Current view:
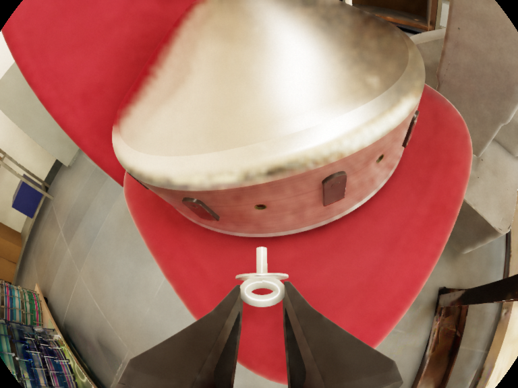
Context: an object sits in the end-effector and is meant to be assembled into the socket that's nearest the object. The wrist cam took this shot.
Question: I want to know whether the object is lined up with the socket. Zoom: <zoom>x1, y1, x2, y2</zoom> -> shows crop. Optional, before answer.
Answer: <zoom>140, 160, 320, 340</zoom>
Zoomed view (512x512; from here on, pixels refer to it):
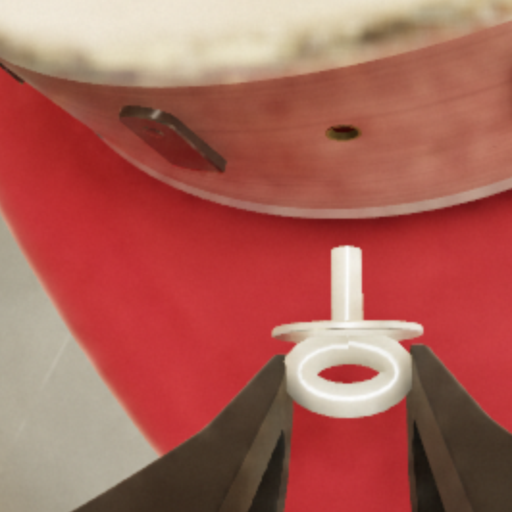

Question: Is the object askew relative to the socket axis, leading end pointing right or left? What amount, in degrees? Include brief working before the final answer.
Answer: Leading end at (345, 250)
30 mm back along its center line: (349, 409)
If it were straight, that would be at (350, 409)
The difference has a component of 1.3 px left
At about 5.68 px/mm, that's 1.3 / 5.68 = 0.2 mm
Its back end leans asin(0.2 / 30) = 0° that way
Final answer: 0°

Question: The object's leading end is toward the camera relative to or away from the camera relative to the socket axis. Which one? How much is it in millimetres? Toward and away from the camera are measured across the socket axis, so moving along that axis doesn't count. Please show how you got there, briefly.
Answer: Leading end at (345, 250), socket at (343, 134)
Gap along the axis ≈ 27.6 mm
Pushed straight in, it lands at (342, 119)
Its miss has a component of 15.2 px toward the camera
Scale that way ≈ 2.02 px/mm
Offset = 15.2 / 2.02 = 7.5 mm
Final answer: Toward, 7.5 mm

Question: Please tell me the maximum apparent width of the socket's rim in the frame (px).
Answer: 29 px

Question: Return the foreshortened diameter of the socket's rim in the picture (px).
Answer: 12 px

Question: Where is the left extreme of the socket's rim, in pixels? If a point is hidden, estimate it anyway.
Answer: (329, 134)

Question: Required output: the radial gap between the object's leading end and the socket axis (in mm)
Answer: 7.5 mm
